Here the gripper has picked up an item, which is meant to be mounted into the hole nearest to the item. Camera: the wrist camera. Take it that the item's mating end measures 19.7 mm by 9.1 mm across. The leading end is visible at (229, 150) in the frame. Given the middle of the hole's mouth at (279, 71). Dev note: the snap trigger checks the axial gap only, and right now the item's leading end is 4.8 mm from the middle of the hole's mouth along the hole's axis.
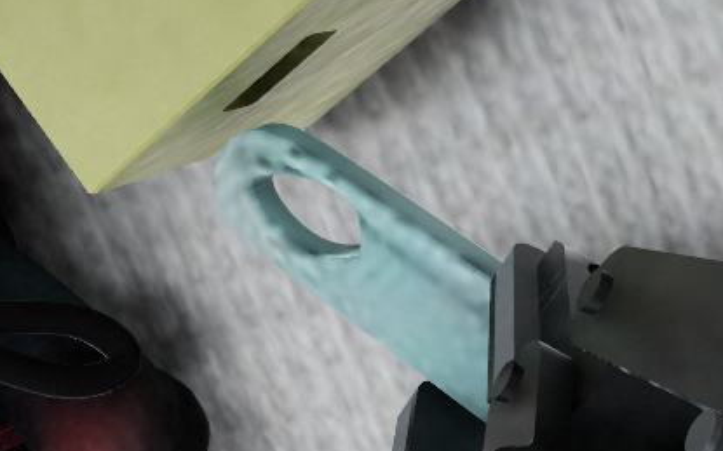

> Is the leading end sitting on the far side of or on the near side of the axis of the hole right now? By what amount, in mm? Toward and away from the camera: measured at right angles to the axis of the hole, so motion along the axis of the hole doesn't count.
4.9 mm to the far side
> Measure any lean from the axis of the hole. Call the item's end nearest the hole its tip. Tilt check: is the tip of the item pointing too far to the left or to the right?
left
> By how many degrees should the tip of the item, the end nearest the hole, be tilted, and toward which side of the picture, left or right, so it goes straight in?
19° to the right
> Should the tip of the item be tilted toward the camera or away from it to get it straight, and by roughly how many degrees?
Toward the camera, 6°
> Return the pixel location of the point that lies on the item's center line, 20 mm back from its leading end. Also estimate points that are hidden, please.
(331, 223)
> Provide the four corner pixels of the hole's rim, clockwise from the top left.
(219, 113), (308, 34), (339, 29), (253, 104)
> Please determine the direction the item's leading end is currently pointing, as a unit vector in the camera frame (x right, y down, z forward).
[-0.81, -0.58, 0.02]
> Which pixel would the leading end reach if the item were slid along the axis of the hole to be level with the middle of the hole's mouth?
(211, 125)
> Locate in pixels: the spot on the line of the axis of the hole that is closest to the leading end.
(297, 96)
